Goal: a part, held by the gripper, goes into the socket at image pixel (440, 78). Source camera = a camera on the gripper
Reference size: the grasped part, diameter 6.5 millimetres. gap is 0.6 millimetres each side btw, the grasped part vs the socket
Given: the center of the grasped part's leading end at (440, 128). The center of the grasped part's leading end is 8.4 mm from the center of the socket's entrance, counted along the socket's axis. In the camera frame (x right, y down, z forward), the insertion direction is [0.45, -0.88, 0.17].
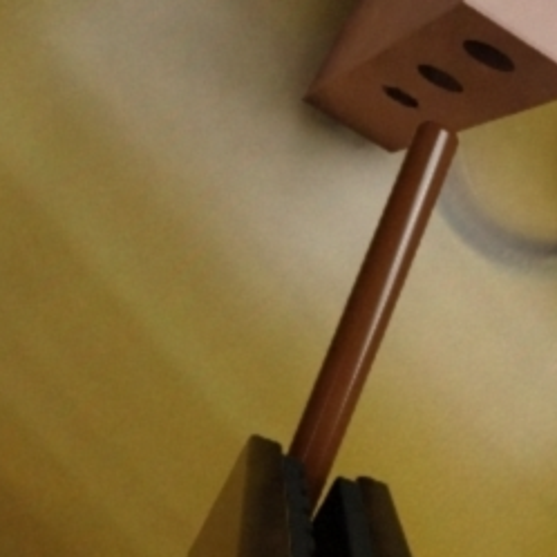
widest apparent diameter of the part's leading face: 46 px
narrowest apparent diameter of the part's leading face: 12 px
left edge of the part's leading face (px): (418, 120)
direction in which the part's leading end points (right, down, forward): [0.36, -0.92, 0.16]
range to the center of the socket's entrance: 17.4 cm
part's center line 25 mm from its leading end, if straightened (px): (359, 284)
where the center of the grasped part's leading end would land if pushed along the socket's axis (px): (466, 78)
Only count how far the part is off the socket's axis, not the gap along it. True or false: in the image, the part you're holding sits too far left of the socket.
False
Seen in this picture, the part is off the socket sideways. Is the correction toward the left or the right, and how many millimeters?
Toward the left, 3.4 mm
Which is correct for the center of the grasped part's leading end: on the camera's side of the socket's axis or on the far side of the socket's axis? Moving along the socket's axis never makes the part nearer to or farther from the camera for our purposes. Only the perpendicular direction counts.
camera's side
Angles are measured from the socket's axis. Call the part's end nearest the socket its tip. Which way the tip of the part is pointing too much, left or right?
It points too much to the left.
